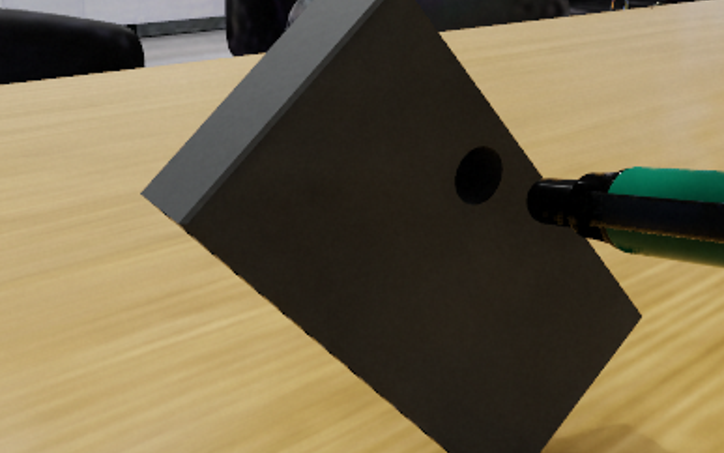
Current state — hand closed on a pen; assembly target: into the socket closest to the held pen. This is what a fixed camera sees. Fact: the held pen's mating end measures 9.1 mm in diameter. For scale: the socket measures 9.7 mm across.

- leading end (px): (538, 200)
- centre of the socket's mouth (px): (479, 175)
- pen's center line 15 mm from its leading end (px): (614, 208)
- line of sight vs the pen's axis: 43 degrees
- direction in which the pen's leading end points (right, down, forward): [-0.56, -0.10, 0.82]
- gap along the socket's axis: 14 mm
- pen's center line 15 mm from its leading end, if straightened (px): (613, 230)
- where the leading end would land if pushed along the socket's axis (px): (477, 175)
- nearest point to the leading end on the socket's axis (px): (540, 200)

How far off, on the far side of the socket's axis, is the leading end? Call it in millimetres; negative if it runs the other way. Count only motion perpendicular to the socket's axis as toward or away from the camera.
0

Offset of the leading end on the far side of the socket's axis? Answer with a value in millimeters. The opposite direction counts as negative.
0

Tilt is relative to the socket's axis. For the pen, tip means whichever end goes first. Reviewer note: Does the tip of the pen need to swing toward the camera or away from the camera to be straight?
The tip needs to swing 5° toward the camera.

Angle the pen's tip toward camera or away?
toward

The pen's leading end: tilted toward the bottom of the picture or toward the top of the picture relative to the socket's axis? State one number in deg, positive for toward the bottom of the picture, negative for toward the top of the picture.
+11
